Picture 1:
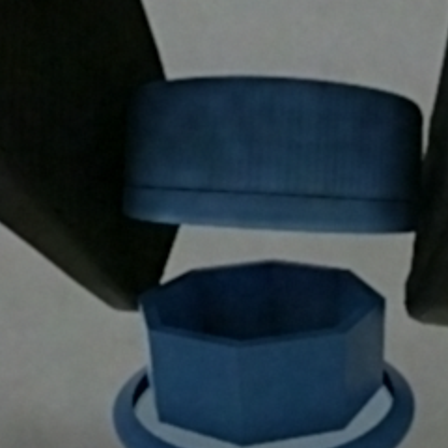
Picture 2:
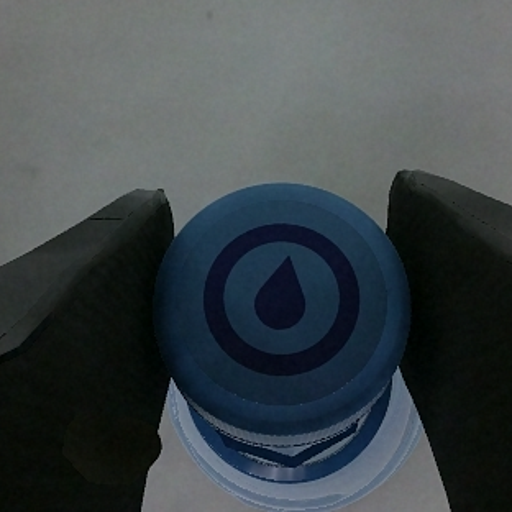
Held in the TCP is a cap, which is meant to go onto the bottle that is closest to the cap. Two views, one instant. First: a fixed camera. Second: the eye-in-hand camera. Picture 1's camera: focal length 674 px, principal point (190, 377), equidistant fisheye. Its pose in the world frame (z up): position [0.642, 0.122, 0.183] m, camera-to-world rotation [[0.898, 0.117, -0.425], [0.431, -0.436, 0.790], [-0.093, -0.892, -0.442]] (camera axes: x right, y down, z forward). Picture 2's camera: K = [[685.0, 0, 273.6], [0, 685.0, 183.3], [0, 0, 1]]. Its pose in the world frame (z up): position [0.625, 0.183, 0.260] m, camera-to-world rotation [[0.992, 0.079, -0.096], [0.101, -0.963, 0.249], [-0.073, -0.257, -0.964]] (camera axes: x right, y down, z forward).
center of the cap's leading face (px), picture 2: (281, 324)
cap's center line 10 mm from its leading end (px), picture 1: (275, 124)
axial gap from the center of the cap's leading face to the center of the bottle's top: 6.5 mm
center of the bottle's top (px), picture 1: (257, 294)
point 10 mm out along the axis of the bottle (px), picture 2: (277, 371)
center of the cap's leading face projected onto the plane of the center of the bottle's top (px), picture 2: (284, 326)
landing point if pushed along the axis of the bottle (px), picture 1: (274, 275)
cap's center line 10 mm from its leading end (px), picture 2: (281, 303)
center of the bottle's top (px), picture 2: (282, 371)
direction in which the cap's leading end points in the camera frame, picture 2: [0.01, 0.43, 0.90]
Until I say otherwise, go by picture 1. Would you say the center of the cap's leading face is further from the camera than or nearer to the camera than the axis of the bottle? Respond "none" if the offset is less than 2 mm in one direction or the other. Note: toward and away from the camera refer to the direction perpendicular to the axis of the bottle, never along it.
further
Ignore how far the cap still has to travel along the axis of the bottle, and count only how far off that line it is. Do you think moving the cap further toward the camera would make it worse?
No
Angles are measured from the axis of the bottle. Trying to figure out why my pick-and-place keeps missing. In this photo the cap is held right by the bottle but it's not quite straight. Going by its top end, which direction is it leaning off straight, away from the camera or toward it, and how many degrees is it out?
Away from the camera, 9°
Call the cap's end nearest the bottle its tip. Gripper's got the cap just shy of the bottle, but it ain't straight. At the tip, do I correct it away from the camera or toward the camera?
Away
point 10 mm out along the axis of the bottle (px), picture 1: (251, 197)
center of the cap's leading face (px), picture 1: (271, 218)
